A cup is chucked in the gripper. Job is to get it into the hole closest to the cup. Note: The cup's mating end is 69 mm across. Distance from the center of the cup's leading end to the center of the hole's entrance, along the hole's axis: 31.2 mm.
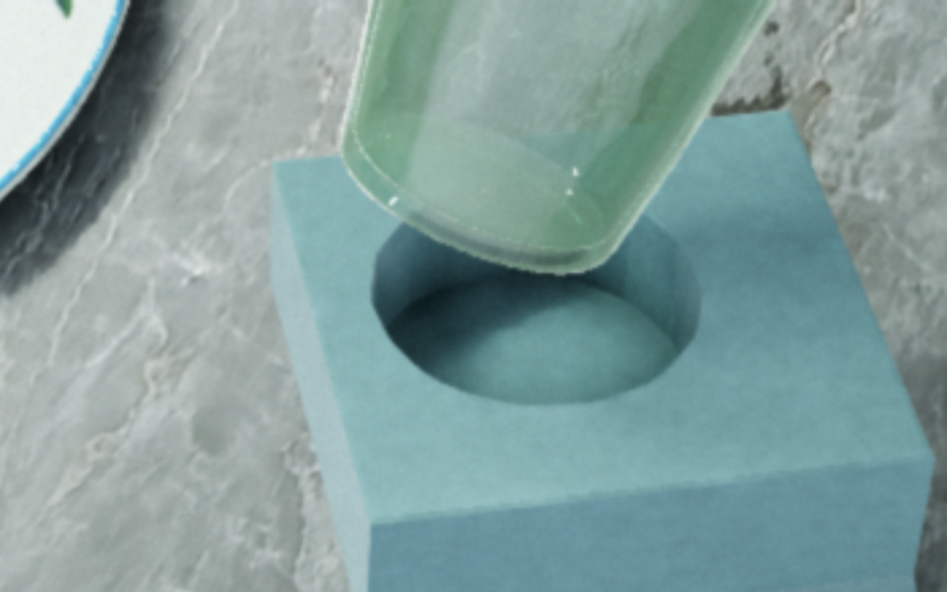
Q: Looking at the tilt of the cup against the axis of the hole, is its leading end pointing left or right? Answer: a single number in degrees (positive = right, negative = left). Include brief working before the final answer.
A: Leading end at (473, 202)
30 mm back along its center line: (528, 74)
If it were straight, that would be at (481, 89)
The difference has a component of 45.2 px right
At about 4.98 px/mm, that's 45.2 / 4.98 = 9.1 mm
Its back end leans asin(9.1 / 30) = 18° that way, so its leading end points left
Answer: -18
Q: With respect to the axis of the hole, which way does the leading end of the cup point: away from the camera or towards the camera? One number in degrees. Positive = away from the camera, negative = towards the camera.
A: -19
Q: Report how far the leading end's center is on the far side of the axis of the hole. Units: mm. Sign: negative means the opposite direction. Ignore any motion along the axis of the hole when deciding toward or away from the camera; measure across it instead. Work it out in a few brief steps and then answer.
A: Leading end at (473, 202), hole at (536, 291)
Gap along the axis ≈ 31.2 mm
Pushed straight in, it lands at (466, 314)
Its miss has a component of 27.9 px towards the camera
Scale that way ≈ 3.19 px/mm
Offset = 27.9 / 3.19 = 8.7 mm
Answer: -8.7
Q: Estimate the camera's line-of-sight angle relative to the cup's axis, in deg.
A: 69
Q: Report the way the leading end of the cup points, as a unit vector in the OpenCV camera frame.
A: [-0.36, 0.84, 0.41]
